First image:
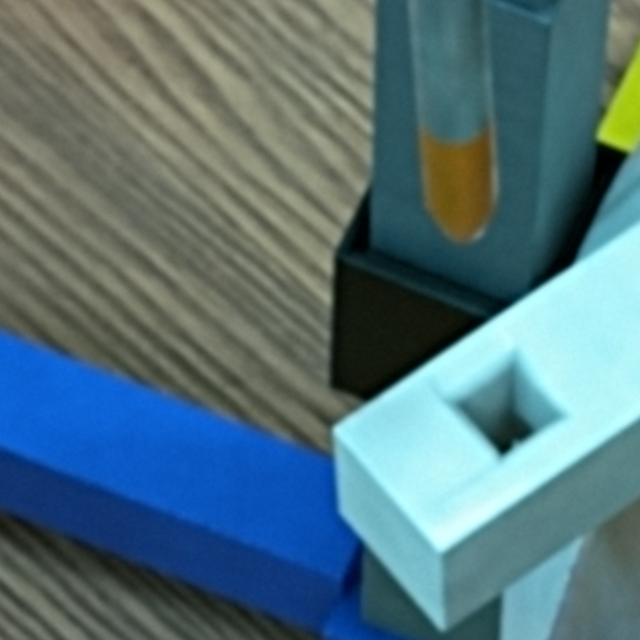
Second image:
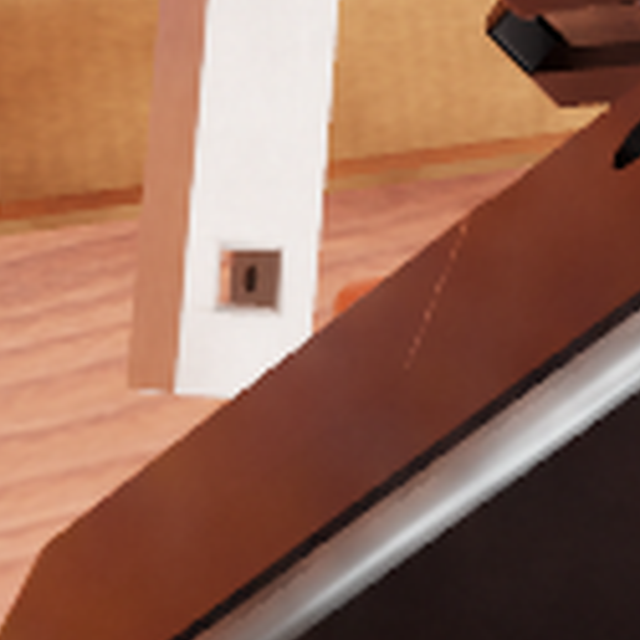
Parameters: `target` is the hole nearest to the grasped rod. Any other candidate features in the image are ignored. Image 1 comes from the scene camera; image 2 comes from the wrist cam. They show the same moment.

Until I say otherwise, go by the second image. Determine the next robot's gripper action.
Tilt the grasped rod's back end 3° toward the bottom of the picture and 7° away from the viewer, pivoting on its leading end. Move the grasped rod 3 mm toward the top of the picture and 2 mm away from the viewer. Then push it straight in.
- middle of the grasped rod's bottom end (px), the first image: (463, 231)
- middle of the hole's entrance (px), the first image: (508, 405)
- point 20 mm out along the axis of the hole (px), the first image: (508, 282)
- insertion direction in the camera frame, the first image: [0.00, 0.45, 0.89]
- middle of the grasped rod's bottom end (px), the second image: (347, 308)
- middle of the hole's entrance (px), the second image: (249, 277)
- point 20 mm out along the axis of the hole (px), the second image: (333, 280)
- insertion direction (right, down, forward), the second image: [-0.57, 0.03, 0.82]
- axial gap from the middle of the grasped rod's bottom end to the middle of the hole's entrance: 28 mm
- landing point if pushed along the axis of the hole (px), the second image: (229, 301)
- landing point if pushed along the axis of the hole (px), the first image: (466, 406)
